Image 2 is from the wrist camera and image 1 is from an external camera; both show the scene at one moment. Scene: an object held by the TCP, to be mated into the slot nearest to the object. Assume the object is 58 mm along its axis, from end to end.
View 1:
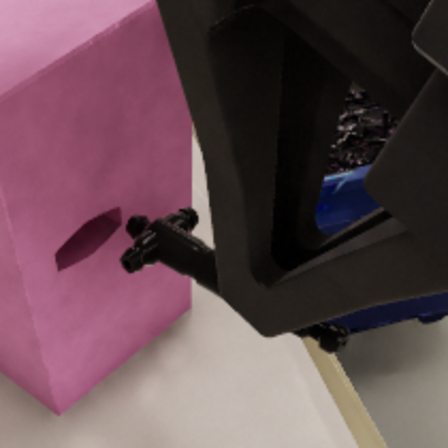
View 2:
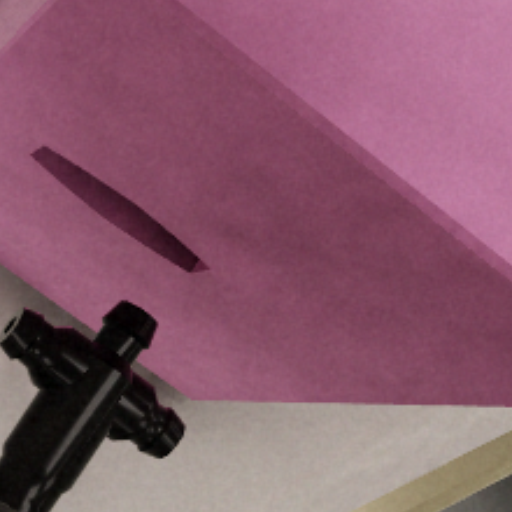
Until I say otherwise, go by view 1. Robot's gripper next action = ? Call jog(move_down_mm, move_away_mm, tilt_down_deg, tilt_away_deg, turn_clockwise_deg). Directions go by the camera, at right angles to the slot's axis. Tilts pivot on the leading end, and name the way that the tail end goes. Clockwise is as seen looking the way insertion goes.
jog(7.4, -1.7, -2, -1, 0)
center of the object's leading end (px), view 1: (132, 224)
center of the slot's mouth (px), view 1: (89, 238)
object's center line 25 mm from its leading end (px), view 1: (214, 270)
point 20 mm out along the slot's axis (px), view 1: (149, 271)
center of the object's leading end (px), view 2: (138, 313)
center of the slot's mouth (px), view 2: (119, 211)
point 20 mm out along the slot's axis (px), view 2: (18, 369)
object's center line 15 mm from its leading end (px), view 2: (58, 434)
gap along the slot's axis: 8.7 mm
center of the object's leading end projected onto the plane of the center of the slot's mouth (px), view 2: (183, 243)
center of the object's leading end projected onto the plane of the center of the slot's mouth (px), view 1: (106, 211)

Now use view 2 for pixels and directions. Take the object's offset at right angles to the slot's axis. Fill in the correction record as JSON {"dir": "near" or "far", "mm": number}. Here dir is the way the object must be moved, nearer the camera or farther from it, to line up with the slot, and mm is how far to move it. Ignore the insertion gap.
{"dir": "far", "mm": 1.8}

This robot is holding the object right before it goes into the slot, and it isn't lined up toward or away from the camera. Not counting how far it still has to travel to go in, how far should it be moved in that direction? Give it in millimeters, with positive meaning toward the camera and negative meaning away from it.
-1.8 mm
